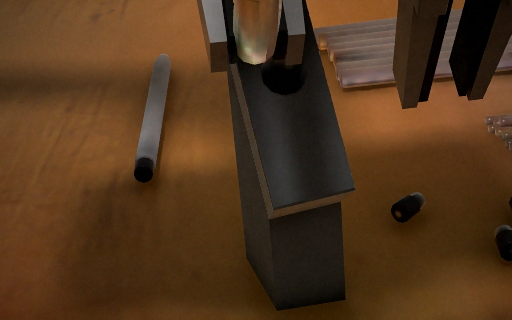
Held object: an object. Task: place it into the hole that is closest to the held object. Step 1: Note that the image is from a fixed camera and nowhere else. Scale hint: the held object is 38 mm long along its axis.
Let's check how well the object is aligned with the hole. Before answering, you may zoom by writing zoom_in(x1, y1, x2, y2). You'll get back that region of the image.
zoom_in(130, 0, 320, 190)
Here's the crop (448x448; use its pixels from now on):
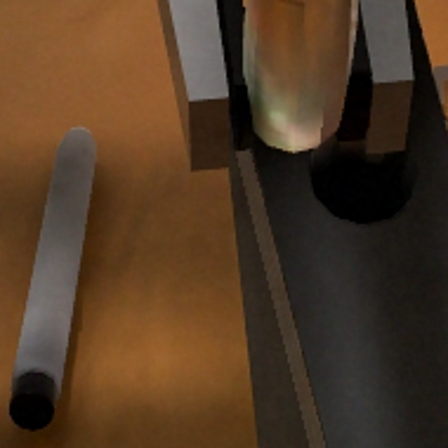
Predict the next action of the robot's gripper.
Swing the object's rear end 7° down in the image, pivoting on its leading end. Shift the object 8.4 mm right and 1.3 mm down in the image. Then slide it straight in.
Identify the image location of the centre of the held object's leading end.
(293, 109)
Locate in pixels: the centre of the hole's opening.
(363, 169)
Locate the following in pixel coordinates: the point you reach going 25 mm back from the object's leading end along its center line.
(301, 11)
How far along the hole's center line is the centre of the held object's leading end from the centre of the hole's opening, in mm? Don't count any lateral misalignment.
Unclear from nearly end-on: roughly 2 to 28 mm. A look from the side would settle it.
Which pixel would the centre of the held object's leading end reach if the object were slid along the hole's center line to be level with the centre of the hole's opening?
(290, 157)
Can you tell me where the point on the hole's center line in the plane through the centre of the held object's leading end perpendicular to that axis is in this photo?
(374, 122)
